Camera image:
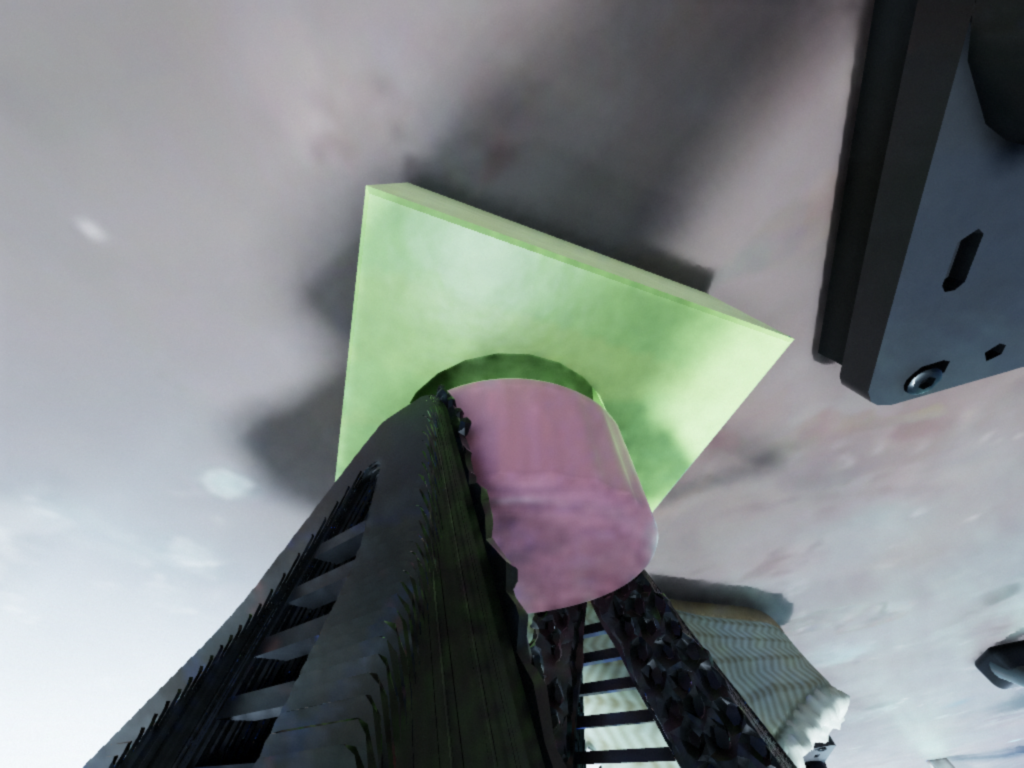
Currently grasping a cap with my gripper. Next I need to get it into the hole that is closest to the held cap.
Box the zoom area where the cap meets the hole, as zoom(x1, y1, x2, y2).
zoom(280, 270, 690, 680)
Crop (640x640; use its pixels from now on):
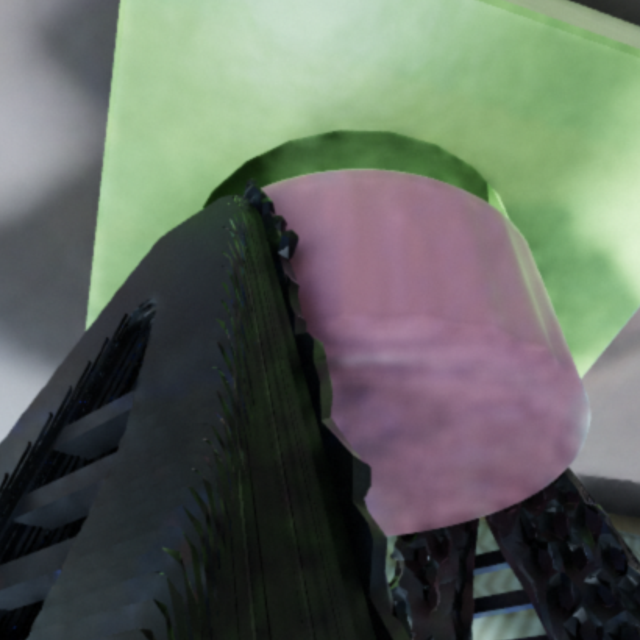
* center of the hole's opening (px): (353, 276)
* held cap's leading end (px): (354, 293)
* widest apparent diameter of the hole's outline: 330 px
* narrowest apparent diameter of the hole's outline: 252 px
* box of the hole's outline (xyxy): [184, 130, 514, 382]
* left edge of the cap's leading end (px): (182, 305)
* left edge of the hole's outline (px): (188, 290)
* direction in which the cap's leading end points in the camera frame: [-0.05, -0.66, 0.75]
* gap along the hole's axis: 8 mm
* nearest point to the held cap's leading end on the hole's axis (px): (356, 310)
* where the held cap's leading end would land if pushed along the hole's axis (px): (351, 260)
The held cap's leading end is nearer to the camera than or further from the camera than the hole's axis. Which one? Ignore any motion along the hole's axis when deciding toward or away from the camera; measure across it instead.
nearer
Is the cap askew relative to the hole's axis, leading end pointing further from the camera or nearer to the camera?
nearer
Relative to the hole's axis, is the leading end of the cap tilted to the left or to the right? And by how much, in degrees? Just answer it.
right, 1°
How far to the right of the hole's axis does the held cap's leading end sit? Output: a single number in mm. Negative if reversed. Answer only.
0
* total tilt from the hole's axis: 10°
